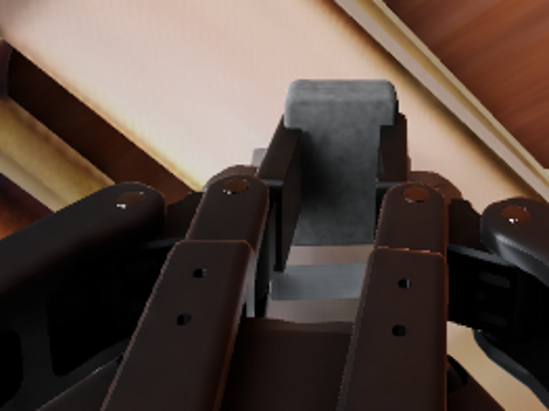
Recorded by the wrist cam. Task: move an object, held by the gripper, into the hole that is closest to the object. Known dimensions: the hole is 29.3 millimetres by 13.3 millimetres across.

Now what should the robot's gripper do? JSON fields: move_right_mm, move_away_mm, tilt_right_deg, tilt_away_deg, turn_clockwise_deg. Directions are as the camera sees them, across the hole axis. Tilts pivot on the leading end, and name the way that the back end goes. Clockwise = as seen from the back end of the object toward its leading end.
{"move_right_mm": -2.5, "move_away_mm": -6.6, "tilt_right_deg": 0, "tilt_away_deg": 1, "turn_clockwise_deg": -1}
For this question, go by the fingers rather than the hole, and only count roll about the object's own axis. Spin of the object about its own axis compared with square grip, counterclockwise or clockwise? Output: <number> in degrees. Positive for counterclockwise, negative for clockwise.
6
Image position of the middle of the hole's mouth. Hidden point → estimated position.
(328, 280)
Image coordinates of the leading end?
(339, 234)
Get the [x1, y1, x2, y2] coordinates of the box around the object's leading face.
[285, 220, 391, 249]
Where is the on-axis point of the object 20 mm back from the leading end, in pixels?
(340, 166)
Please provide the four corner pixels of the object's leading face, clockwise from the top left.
(289, 221), (387, 220), (391, 247), (285, 249)
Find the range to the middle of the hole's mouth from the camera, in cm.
17.7 cm
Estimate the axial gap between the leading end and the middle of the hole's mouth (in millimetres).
9
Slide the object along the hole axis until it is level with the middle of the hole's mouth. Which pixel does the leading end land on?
(338, 264)
